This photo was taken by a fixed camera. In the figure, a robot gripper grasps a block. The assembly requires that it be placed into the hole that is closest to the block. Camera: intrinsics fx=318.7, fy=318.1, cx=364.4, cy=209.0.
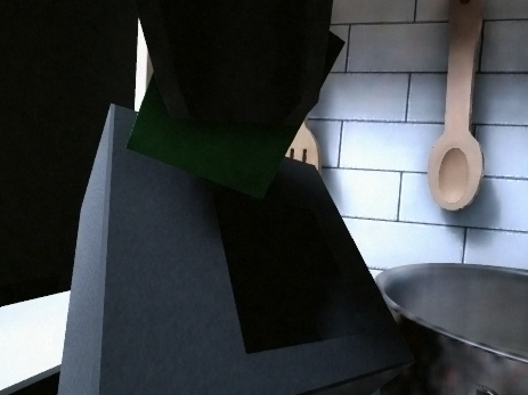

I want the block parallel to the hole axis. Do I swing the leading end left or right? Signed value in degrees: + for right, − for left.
-3.4
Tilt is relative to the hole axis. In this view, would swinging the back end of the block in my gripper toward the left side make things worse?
Yes
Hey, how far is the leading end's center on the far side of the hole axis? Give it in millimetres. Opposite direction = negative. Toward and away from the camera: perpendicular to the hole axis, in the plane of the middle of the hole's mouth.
16.2
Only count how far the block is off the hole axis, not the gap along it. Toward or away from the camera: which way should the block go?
Toward the camera
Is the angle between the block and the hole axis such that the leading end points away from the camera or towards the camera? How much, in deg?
towards, 10.7°
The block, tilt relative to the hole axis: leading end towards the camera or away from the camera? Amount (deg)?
towards, 10.7°
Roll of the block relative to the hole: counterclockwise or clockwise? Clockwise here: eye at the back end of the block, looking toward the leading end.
clockwise
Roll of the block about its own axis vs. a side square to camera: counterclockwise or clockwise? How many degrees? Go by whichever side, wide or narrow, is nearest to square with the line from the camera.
counterclockwise, 1.3°
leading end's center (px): (210, 147)
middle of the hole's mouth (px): (288, 261)
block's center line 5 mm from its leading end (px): (218, 130)
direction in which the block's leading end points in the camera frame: [-0.52, 0.80, 0.29]
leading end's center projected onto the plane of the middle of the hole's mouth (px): (200, 168)
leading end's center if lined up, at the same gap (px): (303, 242)
